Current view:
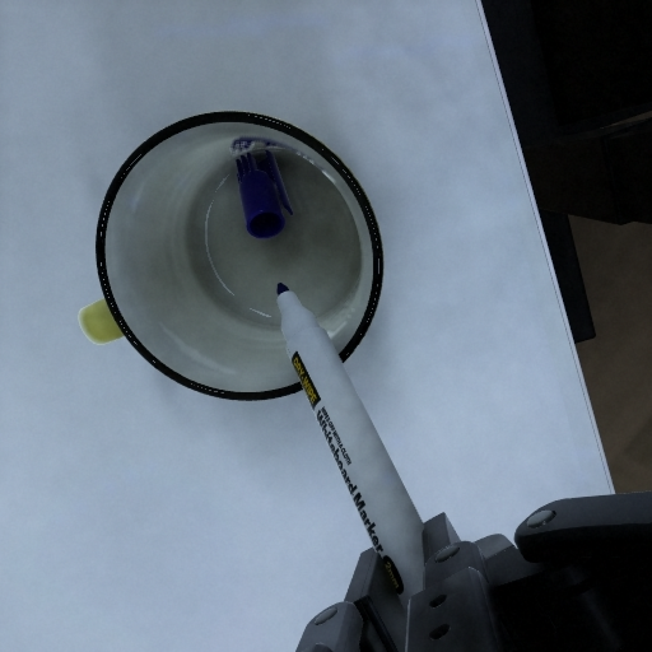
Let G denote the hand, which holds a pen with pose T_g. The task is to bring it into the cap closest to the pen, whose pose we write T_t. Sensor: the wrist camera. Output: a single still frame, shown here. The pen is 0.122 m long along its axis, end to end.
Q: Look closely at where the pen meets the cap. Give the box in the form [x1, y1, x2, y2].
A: [180, 130, 390, 340]
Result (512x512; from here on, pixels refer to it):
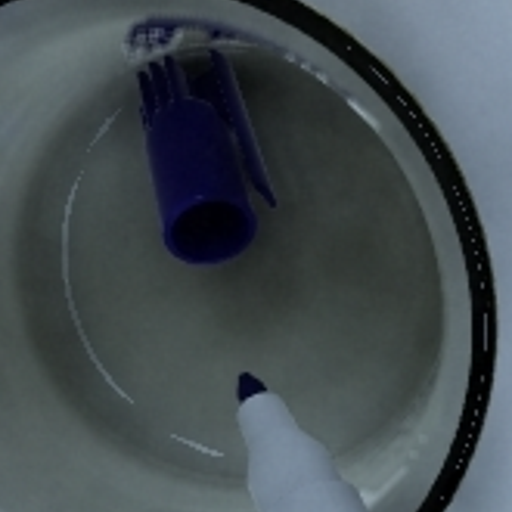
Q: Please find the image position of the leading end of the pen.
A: (243, 375)
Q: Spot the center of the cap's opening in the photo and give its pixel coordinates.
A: (210, 231)
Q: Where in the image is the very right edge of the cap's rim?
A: (249, 222)
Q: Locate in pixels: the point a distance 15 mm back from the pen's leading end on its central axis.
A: (277, 446)
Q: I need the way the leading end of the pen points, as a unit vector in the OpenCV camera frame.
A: [-0.37, -0.73, 0.57]
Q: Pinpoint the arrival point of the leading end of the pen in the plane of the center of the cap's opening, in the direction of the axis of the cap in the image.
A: (205, 223)
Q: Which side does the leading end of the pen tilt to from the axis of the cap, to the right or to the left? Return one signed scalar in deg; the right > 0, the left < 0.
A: -9
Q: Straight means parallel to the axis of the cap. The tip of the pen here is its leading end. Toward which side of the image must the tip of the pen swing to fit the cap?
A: Right
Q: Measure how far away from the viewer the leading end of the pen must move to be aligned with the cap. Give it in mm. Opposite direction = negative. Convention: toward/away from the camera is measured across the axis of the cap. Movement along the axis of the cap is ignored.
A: 2
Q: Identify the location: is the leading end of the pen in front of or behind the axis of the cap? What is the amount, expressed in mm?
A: 2 mm in front
